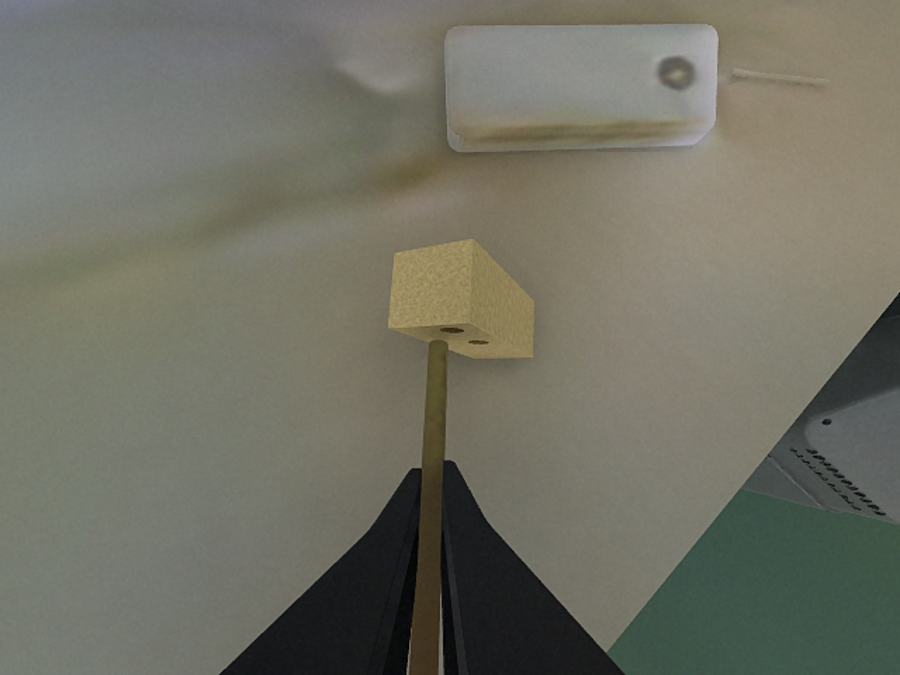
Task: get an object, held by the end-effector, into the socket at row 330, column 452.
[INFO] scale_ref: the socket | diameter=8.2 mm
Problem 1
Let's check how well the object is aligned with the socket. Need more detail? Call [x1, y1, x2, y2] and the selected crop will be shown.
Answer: [360, 300, 510, 450]
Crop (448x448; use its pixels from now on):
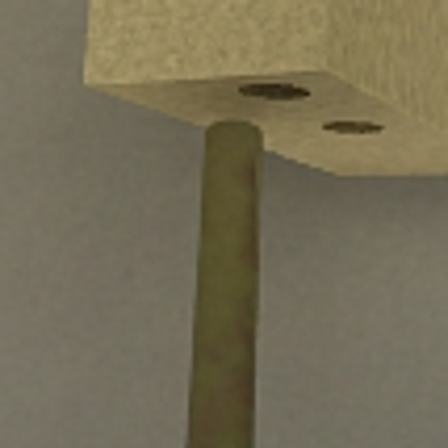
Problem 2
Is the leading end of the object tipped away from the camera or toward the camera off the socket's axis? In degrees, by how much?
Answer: Away, 19 degrees
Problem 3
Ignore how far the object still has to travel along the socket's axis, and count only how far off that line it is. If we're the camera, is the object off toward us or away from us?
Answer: away from us
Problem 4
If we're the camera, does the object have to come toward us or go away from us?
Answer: toward us
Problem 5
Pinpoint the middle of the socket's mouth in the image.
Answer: (274, 91)
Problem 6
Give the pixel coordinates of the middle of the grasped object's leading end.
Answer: (233, 132)
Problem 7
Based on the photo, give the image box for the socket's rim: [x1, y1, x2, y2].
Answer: [238, 83, 310, 99]
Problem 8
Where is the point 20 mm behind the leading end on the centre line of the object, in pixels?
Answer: (226, 291)
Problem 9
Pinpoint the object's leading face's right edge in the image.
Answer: (263, 133)
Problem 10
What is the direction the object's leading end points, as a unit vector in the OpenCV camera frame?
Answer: [0.02, -0.87, 0.49]
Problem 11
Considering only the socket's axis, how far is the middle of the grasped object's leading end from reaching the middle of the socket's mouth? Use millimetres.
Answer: 3.4 mm
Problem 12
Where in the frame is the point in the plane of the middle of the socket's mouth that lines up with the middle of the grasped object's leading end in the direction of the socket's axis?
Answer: (235, 104)
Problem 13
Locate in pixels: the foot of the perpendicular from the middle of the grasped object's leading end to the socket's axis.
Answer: (272, 121)
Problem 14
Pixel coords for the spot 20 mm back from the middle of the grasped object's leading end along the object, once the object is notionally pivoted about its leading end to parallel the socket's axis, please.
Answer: (223, 302)
